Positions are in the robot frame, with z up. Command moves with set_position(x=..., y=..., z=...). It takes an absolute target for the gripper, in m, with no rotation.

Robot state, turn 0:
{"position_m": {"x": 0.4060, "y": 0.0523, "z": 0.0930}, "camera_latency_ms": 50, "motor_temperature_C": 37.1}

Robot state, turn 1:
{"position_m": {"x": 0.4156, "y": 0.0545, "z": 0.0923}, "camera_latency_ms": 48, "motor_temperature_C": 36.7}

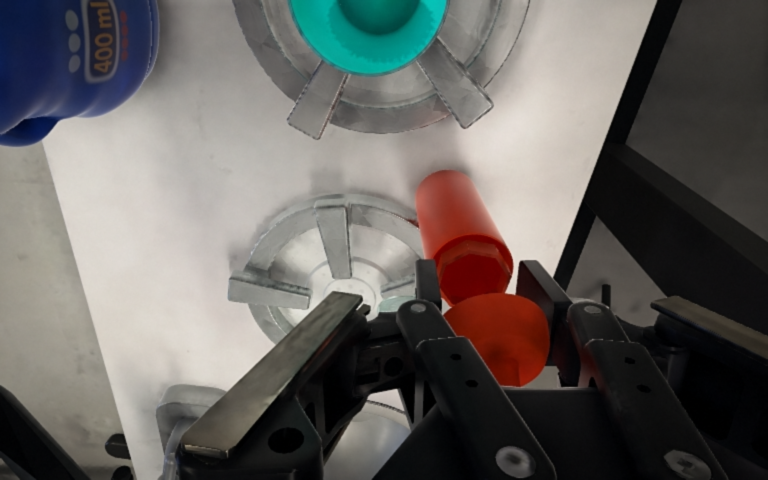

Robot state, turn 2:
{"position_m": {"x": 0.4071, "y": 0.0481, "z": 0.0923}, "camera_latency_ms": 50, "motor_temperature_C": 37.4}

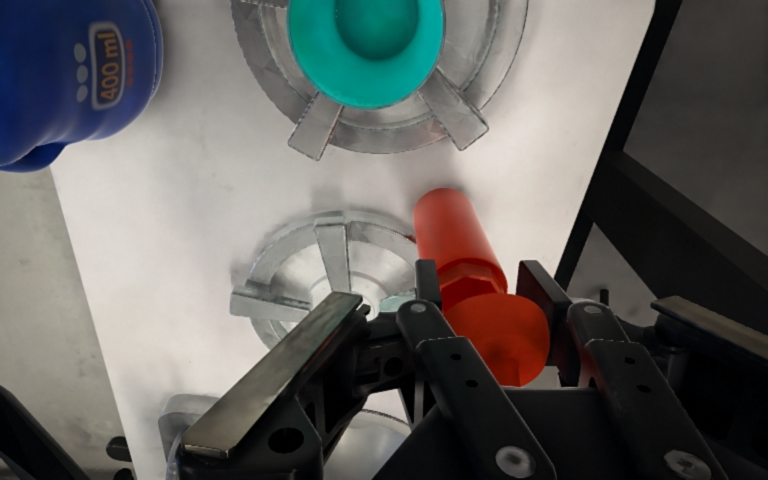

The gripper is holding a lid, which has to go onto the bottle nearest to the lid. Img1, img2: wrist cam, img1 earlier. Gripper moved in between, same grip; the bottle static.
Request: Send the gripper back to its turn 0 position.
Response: set_position(x=0.4060, y=0.0523, z=0.0930)
